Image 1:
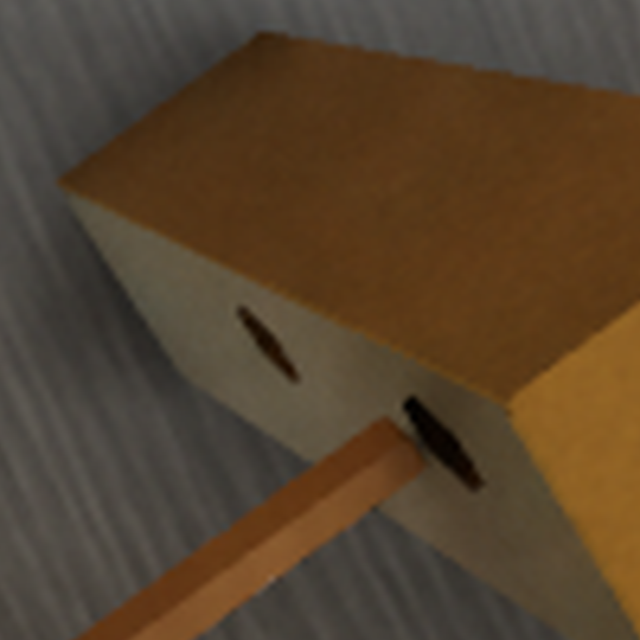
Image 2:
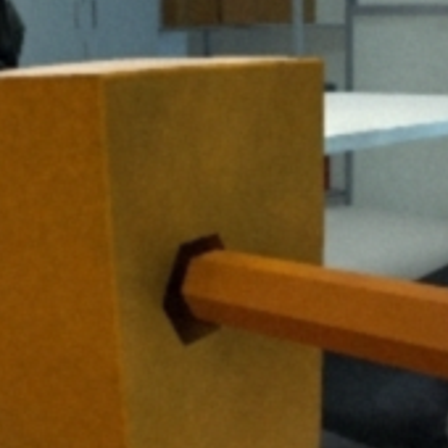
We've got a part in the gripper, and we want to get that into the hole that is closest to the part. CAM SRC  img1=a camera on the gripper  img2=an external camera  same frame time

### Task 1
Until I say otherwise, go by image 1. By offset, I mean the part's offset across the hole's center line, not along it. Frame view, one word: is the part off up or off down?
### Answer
up
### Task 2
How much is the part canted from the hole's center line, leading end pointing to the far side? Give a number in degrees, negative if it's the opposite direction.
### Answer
3.4
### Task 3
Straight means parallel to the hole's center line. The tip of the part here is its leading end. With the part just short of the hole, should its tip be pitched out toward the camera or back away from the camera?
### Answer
Out toward the camera
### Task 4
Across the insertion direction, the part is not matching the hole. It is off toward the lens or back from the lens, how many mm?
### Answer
Toward the lens, 3.9 mm.
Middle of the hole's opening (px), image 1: (442, 443)
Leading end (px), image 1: (406, 441)
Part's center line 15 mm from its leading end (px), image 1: (282, 533)
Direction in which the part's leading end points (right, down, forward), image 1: [0.81, -0.58, 0.08]
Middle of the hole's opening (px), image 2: (200, 289)
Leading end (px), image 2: (200, 282)
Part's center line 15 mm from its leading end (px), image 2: (320, 304)
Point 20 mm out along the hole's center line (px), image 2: (357, 328)
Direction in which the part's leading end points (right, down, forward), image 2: [-0.75, -0.15, 0.64]
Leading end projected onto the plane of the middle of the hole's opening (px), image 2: (176, 276)
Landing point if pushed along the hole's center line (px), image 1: (435, 420)
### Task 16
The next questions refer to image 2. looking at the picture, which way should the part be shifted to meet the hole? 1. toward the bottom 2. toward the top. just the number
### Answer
1
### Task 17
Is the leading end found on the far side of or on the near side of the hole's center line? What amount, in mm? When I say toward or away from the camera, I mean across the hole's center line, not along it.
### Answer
4.4 mm to the near side
